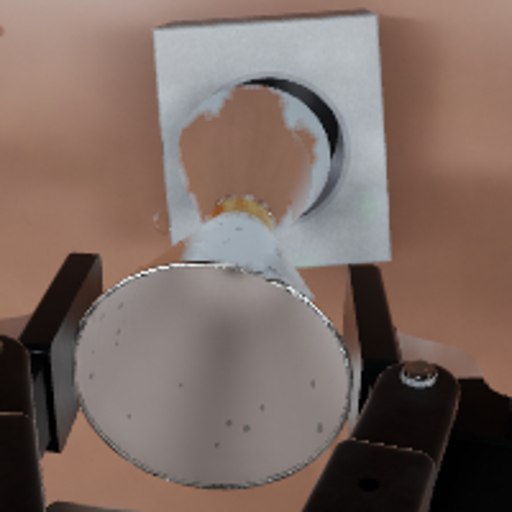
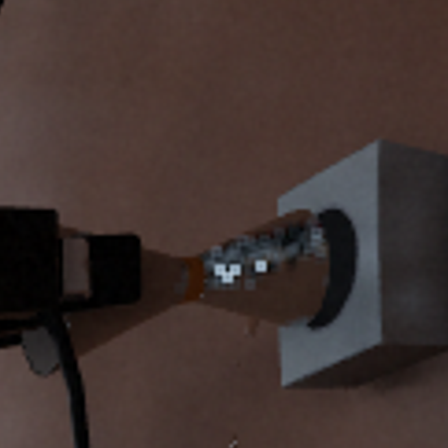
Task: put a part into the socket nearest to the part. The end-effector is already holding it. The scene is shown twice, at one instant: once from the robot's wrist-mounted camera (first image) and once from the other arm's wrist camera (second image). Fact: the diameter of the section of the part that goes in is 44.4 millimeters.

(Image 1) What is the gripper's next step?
Tilt the part's rear end 7° up in the image, pivoting on its leading end. Move the part 4 mm right. Then guide it straight in.
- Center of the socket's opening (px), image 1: [269, 151]
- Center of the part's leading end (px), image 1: [253, 158]
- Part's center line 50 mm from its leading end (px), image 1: [240, 228]
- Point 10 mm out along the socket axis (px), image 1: [268, 158]
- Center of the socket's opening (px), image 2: [322, 268]
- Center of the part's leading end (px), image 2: [297, 268]
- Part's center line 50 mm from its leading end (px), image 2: [194, 279]
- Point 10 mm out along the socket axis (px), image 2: [303, 266]
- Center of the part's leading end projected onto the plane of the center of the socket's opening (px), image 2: [316, 270]
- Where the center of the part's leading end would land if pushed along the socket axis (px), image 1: [255, 151]
